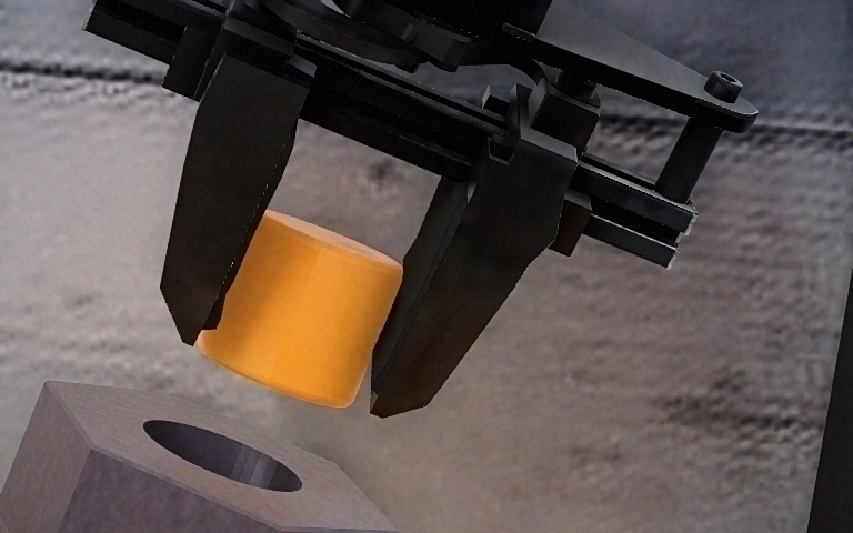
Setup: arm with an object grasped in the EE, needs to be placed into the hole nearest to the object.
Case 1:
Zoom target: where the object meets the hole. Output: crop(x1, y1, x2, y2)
crop(0, 93, 440, 533)
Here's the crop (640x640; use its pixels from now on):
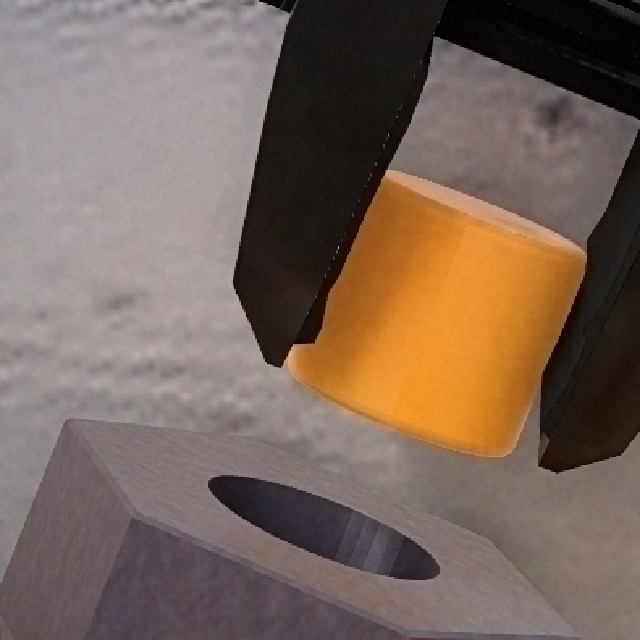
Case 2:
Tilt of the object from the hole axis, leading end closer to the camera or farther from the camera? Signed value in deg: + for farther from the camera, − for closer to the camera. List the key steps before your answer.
If it were straight, the object would be seen about 79° from end-on
It's seen about 81° from end-on
Its tail end leans 81 - 79 = 2° farther from the camera, so its leading end points closer to the camera
Answer: -2
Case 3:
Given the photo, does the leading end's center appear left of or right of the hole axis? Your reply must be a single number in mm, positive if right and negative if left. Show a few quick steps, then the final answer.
Leading end at (397, 413), hole at (324, 526)
Gap along the axis ≈ 15.2 mm
Pushed straight in, it lands at (348, 535)
Its miss has a component of 25.0 px right
Scale that way ≈ 8.83 px/mm
Offset = 25.0 / 8.83 = 2.8 mm
Answer: 2.8
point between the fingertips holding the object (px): (420, 363)
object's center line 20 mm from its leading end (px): (463, 249)
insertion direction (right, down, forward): [-0.38, 0.92, 0.13]
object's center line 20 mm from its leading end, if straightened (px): (463, 251)
